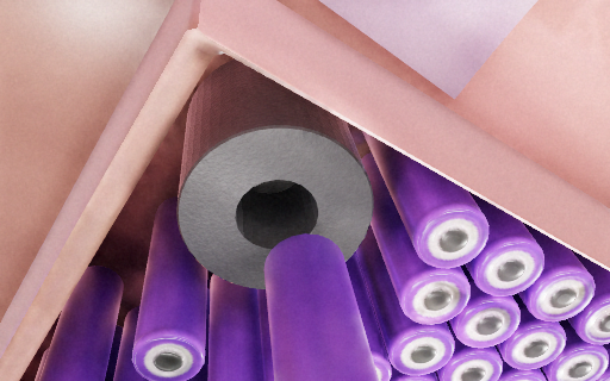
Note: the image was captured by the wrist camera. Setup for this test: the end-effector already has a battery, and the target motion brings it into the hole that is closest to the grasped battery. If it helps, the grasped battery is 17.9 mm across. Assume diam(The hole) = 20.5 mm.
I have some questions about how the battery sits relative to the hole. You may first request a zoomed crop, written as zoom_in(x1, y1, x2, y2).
zoom_in(130, 51, 460, 381)
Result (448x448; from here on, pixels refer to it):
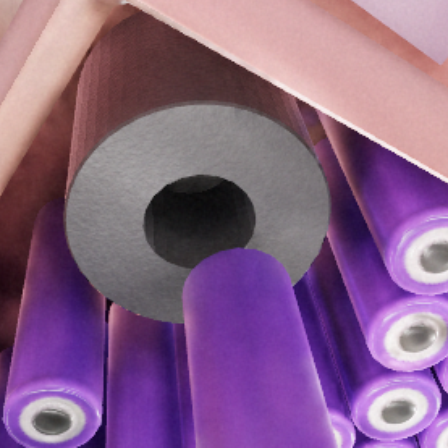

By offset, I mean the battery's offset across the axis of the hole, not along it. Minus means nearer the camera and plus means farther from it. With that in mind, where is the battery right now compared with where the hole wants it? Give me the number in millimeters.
+2 mm

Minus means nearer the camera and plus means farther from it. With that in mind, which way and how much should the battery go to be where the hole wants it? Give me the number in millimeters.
-2 mm

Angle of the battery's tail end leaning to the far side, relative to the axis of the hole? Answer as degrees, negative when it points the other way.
-1

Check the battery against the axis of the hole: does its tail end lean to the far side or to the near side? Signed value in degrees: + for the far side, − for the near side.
-1

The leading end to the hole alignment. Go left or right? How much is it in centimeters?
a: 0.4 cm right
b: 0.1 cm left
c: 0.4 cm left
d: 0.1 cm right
c
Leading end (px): x=236, y=289
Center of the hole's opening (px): x=199, y=223
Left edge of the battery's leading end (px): x=182, y=298
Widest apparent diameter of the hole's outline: 114 px
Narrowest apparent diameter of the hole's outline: 93 px
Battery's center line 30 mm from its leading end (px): x=262, y=427
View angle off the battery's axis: 38°
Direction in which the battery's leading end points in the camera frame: [-0.12, -0.51, 0.85]
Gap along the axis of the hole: 1.8 cm
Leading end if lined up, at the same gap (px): x=208, y=285
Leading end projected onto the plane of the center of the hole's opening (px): x=224, y=227
